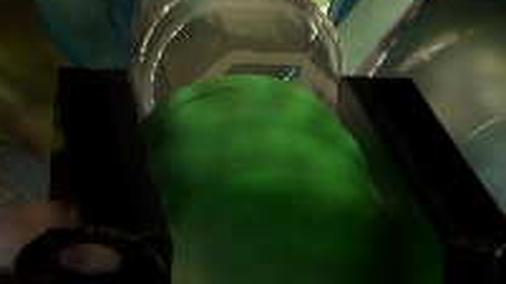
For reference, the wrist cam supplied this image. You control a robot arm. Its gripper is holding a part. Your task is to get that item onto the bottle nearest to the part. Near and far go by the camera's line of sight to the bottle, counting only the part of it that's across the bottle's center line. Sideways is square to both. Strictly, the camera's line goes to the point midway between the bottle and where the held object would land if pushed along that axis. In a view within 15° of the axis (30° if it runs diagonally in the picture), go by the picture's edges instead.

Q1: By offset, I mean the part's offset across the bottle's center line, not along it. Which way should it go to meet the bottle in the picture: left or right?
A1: Right
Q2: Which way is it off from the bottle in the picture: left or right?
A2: Left
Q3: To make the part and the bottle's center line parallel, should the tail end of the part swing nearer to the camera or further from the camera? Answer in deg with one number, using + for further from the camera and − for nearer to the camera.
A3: -5
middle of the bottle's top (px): (261, 135)
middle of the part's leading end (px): (235, 183)
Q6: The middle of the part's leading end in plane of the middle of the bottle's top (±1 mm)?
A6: no
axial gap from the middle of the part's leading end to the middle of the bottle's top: 10 mm
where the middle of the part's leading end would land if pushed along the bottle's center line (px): (223, 145)
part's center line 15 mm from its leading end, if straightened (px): (258, 251)
